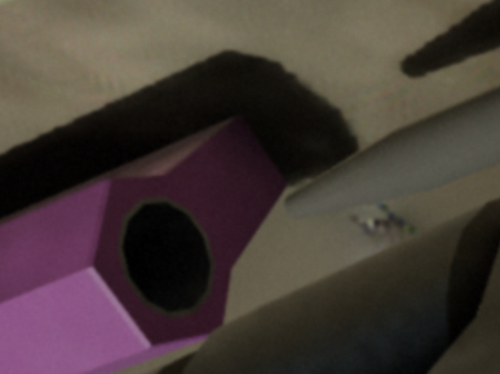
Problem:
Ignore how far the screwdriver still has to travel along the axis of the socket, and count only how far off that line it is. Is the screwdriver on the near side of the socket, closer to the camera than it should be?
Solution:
No

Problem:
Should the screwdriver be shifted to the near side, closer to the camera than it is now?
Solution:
Yes

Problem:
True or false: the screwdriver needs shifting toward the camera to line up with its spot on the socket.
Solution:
True

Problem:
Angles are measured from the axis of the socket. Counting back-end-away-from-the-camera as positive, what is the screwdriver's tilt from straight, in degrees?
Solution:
-8 degrees
